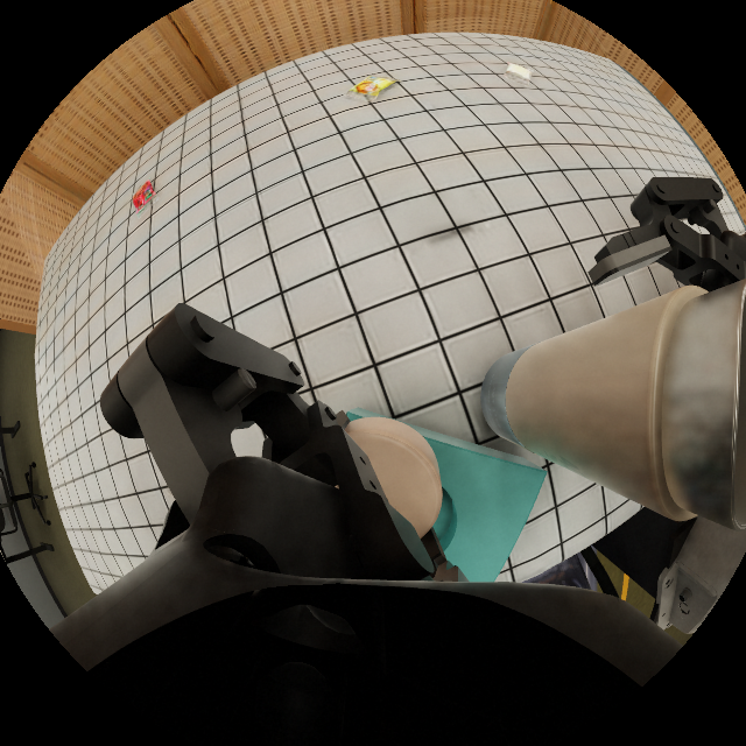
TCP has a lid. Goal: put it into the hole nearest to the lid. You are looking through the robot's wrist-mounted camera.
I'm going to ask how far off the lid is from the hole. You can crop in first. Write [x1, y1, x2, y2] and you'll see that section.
[190, 320, 510, 640]
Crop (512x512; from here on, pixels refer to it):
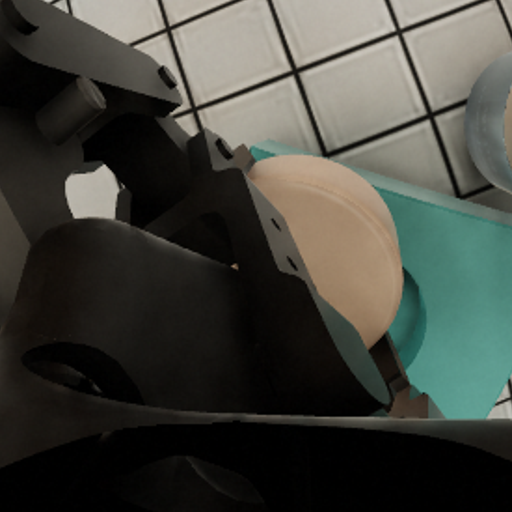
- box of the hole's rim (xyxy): [240, 240, 426, 400]
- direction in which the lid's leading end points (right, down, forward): [0.15, -0.08, 0.99]
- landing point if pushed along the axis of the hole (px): (301, 241)
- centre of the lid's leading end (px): (298, 249)
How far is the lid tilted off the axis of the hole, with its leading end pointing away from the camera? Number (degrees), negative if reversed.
-8
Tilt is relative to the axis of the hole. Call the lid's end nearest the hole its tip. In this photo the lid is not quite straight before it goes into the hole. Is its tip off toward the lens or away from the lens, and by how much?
Toward the lens, 8°
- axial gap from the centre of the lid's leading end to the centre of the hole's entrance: 0.0088 m
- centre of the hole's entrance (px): (333, 327)
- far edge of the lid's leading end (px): (289, 327)
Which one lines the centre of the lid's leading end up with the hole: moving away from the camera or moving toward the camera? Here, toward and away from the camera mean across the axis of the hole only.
away
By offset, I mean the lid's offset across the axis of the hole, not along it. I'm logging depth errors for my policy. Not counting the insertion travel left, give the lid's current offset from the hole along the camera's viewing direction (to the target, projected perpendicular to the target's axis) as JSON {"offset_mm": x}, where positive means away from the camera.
{"offset_mm": -31.4}
